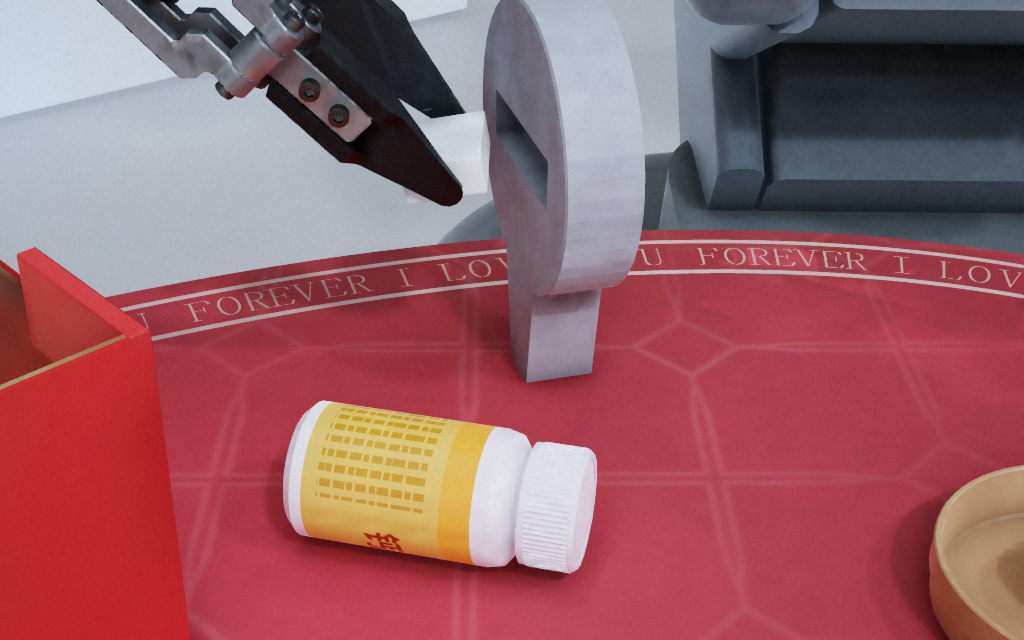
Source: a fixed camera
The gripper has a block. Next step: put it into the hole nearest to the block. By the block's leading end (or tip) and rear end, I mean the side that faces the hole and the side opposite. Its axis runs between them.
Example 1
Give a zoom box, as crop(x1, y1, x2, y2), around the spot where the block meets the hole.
crop(380, 70, 590, 280)
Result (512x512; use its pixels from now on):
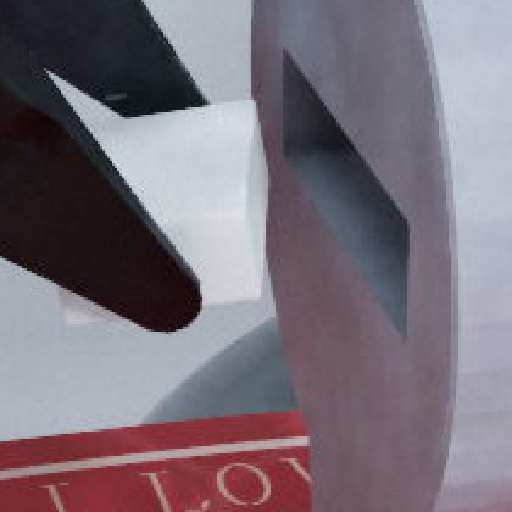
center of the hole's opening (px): (342, 188)
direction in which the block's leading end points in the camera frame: [0.99, -0.15, -0.07]
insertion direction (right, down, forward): [0.96, -0.13, 0.24]
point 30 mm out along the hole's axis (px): (96, 214)
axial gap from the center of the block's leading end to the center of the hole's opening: 10 mm
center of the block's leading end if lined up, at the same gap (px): (259, 197)

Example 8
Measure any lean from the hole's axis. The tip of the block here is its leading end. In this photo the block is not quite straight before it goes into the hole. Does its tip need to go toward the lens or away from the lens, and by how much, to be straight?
Away from the lens, 17°

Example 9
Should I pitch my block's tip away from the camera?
Yes.

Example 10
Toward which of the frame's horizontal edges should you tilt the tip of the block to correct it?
Toward the bottom edge

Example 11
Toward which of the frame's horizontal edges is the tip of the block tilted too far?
Toward the top edge

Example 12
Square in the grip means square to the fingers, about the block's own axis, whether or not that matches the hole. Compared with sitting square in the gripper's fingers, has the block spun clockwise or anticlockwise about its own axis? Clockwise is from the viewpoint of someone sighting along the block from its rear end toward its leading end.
anticlockwise

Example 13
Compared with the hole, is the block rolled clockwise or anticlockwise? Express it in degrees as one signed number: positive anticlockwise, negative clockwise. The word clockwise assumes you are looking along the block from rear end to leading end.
10
